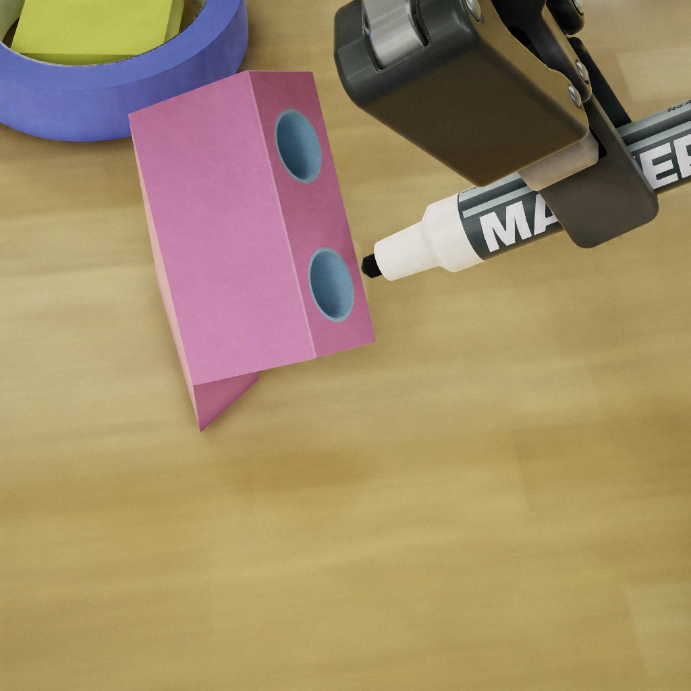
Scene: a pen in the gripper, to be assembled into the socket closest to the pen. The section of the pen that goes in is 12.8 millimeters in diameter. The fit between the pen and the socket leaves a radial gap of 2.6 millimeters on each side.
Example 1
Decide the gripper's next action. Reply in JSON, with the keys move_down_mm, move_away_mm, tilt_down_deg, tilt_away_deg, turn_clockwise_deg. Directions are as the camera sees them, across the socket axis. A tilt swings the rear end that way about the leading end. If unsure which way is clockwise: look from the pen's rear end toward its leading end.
{"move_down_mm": 1.7, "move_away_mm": 4.0, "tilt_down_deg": 7, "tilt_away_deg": -13, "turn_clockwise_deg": 0}
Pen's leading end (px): (363, 269)
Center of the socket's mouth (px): (331, 284)
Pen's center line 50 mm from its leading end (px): (543, 198)
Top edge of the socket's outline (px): (322, 251)
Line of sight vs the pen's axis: 70°
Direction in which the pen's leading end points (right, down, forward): [-0.87, 0.32, 0.37]
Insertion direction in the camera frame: [-0.80, 0.18, 0.57]
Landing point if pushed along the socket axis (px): (321, 280)
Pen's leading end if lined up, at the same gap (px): (373, 273)
